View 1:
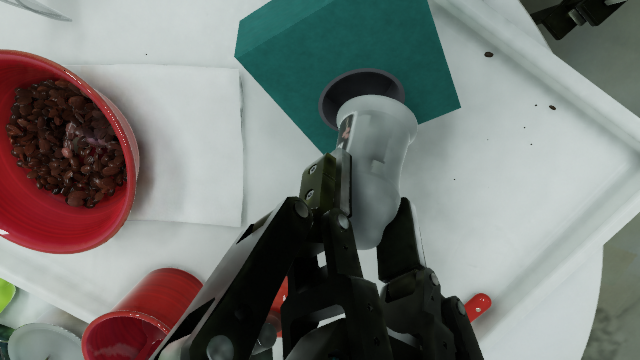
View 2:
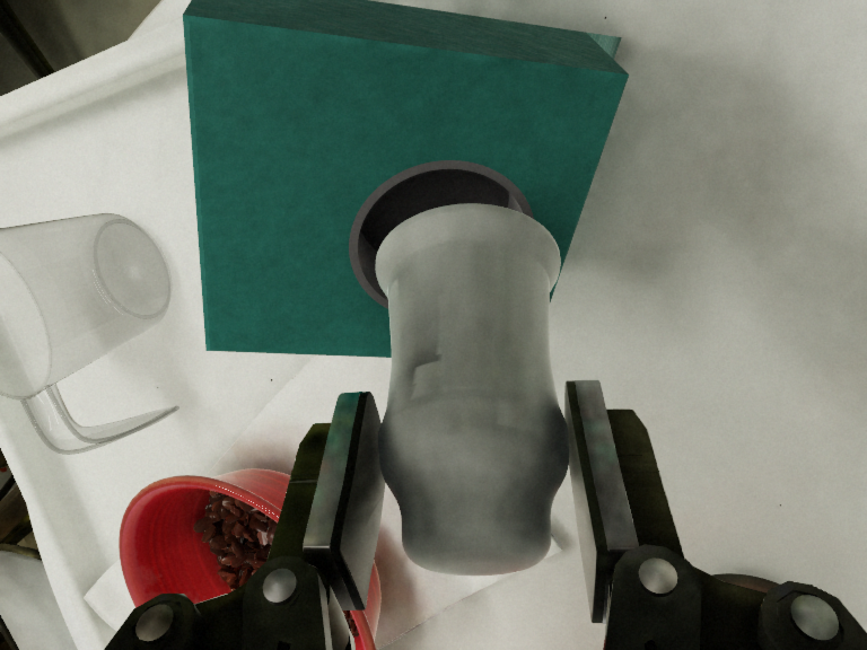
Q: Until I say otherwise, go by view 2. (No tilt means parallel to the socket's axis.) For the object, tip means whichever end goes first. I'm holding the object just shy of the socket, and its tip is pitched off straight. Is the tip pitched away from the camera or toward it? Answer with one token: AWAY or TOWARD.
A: TOWARD
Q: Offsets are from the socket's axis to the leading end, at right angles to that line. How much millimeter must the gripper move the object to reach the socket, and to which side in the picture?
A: 4.7 mm to the left
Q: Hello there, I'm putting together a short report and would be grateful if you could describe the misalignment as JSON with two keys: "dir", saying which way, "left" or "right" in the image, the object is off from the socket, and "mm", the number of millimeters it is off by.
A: {"dir": "right", "mm": 4.7}
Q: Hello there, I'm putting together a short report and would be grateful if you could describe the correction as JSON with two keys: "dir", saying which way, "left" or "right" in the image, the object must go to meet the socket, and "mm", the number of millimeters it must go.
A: {"dir": "left", "mm": 4.7}
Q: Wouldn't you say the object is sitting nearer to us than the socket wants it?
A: Yes
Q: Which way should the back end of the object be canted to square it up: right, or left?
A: It should be canted right.
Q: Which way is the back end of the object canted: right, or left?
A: It's canted left.
